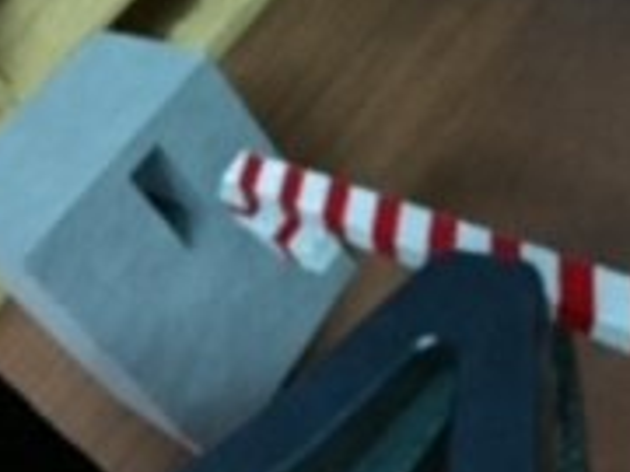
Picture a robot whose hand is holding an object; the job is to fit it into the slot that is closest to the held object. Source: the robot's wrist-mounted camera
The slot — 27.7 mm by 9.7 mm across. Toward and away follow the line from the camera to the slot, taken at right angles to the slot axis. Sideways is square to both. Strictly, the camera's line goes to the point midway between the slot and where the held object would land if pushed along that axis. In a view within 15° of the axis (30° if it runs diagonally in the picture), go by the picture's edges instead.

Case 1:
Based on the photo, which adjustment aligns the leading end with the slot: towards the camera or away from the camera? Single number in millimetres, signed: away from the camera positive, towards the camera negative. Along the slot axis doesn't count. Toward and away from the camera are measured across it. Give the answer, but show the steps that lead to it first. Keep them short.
Leading end at (238, 194), slot at (174, 199)
Gap along the axis ≈ 33.0 mm
Pushed straight in, it lands at (144, 160)
Its miss has a component of 43.2 px towards the camera
Scale that way ≈ 3.54 px/mm
Offset = 43.2 / 3.54 = 12.2 mm
So: 12.2
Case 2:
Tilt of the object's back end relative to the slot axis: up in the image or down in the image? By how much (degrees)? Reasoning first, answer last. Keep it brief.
Leading end at (238, 194)
50 mm back along its center line: (434, 271)
If it were straight, that would be at (439, 266)
The difference has a component of 5.5 px down in the image
At about 6.73 px/mm, that's 5.5 / 6.73 = 0.8 mm
Its back end leans asin(0.8 / 50) = 1° that way, so its leading end points up in the image
So: 1° down
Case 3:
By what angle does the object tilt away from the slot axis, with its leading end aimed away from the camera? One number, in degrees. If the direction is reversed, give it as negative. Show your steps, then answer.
Leading end at (238, 194)
50 mm back along its center line: (434, 271)
If it were straight, that would be at (439, 266)
The difference has a component of 2.9 px towards the camera
At about 3.73 px/mm, that's 2.9 / 3.73 = 0.8 mm
Its back end leans asin(0.8 / 50) = 1° that way, so its leading end points away from the camera
So: 1
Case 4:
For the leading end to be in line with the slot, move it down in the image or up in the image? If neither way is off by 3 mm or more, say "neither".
down
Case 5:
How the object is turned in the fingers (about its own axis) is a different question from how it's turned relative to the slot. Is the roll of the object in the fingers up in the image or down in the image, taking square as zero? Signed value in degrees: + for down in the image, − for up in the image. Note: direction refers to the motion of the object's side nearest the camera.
1
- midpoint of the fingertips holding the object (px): (500, 284)
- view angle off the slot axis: 39°
